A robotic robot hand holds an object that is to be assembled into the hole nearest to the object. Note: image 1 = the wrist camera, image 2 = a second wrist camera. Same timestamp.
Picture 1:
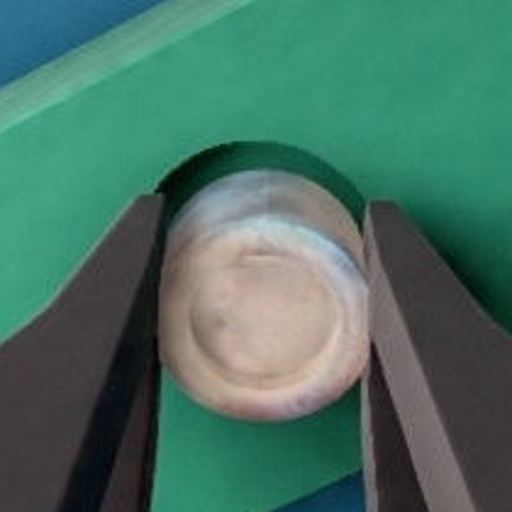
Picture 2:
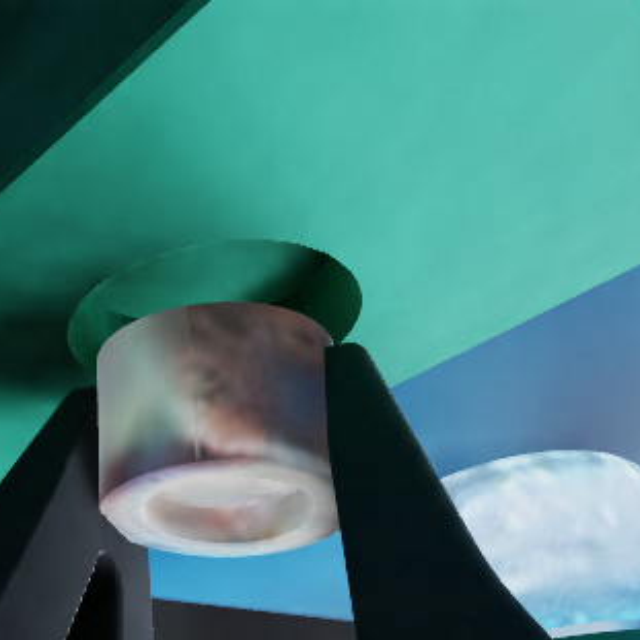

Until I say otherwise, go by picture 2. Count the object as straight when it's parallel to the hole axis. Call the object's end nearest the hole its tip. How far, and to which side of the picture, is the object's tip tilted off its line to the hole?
4.6° to the right

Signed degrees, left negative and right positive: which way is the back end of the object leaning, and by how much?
-4.6°

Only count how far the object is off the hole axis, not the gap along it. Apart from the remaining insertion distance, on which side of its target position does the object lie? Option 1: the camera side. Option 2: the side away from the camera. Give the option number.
2

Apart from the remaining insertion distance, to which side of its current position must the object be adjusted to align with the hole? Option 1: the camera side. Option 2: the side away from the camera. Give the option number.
1

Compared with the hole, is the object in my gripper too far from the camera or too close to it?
It's too far from the camera.
